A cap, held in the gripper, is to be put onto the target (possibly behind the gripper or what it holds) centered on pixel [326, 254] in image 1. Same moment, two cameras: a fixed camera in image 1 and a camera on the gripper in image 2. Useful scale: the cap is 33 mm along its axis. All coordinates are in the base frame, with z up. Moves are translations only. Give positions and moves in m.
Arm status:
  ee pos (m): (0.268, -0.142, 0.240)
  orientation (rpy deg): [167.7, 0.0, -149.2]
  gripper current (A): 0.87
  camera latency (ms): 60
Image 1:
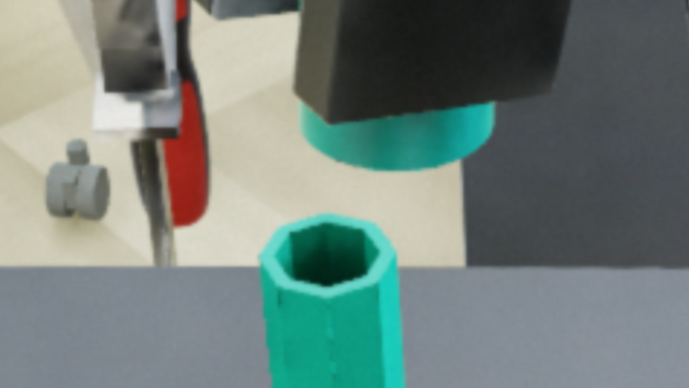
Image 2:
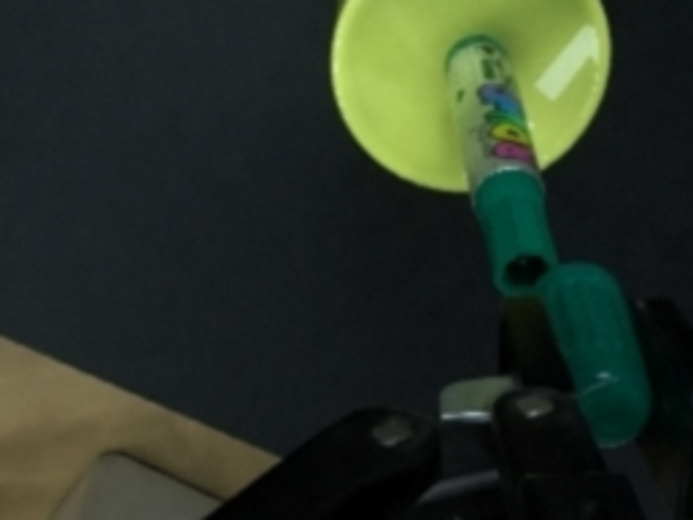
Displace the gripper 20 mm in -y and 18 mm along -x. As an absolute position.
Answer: (0.250, -0.162, 0.240)

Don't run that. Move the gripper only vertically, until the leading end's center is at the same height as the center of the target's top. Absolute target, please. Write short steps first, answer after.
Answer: Now at (0.268, -0.142, 0.240)
Move by (0.000, 0.000, -0.017)
x: 0.268 + 0.000 = 0.268
y: -0.142 + 0.000 = -0.142
z: 0.240 - 0.017 = 0.223
Answer: (0.268, -0.142, 0.223)
